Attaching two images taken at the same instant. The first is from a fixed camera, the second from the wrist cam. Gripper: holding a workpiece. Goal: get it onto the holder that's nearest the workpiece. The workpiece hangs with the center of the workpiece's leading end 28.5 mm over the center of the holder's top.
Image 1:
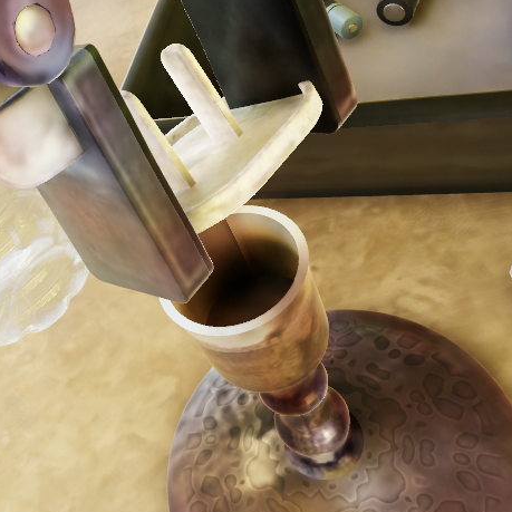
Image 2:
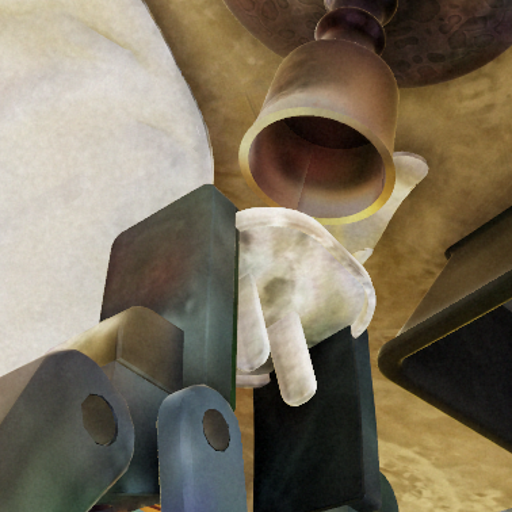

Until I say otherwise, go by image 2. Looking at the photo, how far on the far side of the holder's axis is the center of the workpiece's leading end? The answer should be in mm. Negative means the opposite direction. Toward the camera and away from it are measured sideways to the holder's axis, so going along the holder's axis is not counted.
5.1
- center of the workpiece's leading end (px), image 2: (258, 298)
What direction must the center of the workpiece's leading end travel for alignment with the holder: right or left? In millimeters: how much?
3.6 mm right
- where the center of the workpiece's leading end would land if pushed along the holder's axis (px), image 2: (292, 183)
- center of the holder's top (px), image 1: (230, 266)
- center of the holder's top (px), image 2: (316, 169)
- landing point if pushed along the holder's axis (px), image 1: (260, 272)
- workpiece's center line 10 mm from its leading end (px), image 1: (176, 117)
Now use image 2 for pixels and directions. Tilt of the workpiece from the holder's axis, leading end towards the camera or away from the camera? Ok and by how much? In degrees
11° away
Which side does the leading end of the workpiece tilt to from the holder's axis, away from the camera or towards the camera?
away
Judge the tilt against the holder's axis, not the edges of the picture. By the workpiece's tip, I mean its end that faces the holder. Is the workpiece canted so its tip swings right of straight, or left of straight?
Left
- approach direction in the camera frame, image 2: [0.23, -0.78, 0.58]
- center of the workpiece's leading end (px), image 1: (210, 168)
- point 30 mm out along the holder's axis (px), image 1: (173, 158)
